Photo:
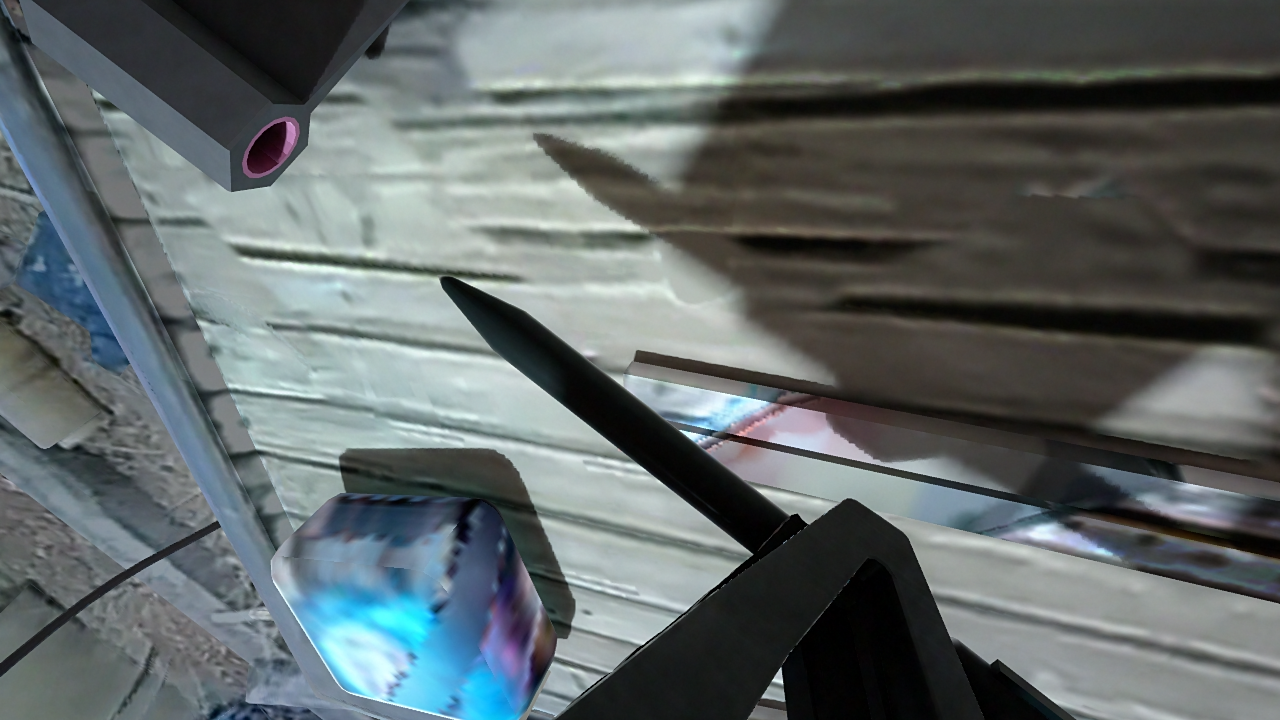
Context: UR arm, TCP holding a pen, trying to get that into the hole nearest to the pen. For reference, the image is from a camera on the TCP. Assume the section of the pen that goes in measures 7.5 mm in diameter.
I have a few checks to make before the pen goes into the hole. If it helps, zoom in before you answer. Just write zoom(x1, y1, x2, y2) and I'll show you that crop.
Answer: zoom(170, 10, 690, 530)
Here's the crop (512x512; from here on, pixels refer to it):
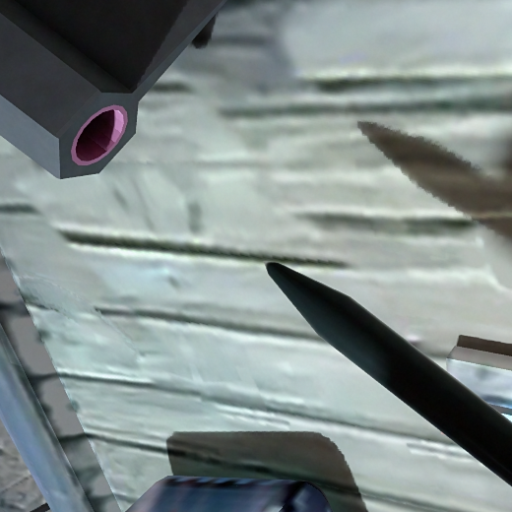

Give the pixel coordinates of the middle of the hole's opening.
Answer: (100, 135)

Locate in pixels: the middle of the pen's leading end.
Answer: (263, 261)

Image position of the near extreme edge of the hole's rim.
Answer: (86, 125)

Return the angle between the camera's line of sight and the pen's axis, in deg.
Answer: 68 deg

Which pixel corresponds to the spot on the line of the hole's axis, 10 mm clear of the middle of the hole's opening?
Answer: (156, 178)

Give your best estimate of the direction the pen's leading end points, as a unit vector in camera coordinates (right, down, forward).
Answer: [-0.79, -0.61, 0.08]

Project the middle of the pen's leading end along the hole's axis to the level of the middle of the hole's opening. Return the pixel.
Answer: (101, 136)

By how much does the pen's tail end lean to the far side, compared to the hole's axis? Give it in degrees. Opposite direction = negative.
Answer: -9

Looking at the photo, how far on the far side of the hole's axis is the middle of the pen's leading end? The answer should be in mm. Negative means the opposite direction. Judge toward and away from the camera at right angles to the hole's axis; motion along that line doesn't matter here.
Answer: 0.4
